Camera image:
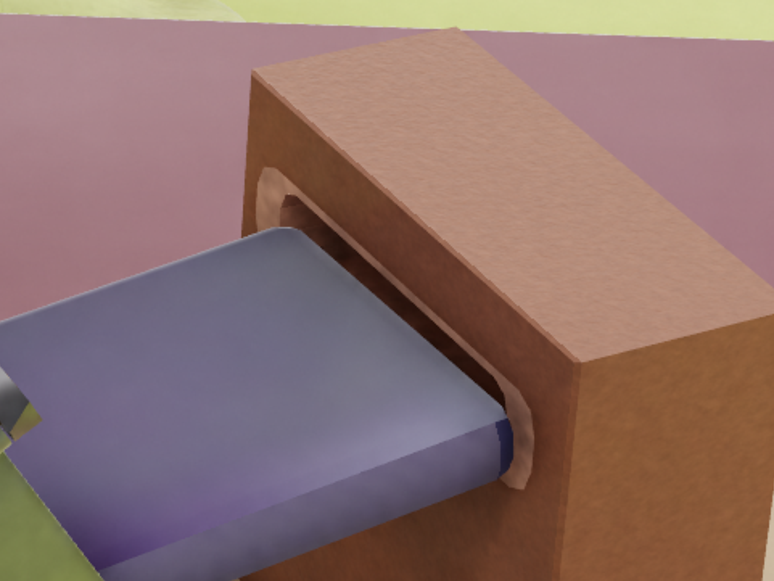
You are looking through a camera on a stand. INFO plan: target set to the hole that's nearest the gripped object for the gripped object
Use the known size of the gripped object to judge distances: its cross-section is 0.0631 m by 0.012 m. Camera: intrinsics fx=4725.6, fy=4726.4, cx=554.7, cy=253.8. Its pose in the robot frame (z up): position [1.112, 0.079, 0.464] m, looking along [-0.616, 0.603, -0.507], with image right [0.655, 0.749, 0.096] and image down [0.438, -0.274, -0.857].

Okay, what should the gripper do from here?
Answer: Swing the gripped object's back end 6 degrees toward the top of the picture and 3 degrees nearer to the camera, pivoting on its leading end. Shift the gripped object 3.2 mm toward the top of the picture and 6.5 mm further from the camera. Then slide it straight in.
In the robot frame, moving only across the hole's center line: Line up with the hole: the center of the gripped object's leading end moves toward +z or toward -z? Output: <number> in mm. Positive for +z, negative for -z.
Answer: -1.3
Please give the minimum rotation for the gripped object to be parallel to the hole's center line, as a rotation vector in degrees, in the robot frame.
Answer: [-6, 1, -1]
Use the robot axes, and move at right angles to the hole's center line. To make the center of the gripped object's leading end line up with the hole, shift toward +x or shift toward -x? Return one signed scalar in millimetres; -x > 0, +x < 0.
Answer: 7.0
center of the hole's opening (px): (389, 322)
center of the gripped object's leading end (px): (407, 341)
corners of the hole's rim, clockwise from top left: (282, 182), (509, 391), (502, 471), (277, 259)
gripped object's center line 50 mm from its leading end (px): (96, 453)
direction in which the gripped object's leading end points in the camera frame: [0.84, -0.30, 0.45]
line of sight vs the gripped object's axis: 65 degrees
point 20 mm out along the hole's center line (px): (267, 352)
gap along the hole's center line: 1.3 mm
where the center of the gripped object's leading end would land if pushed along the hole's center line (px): (414, 339)
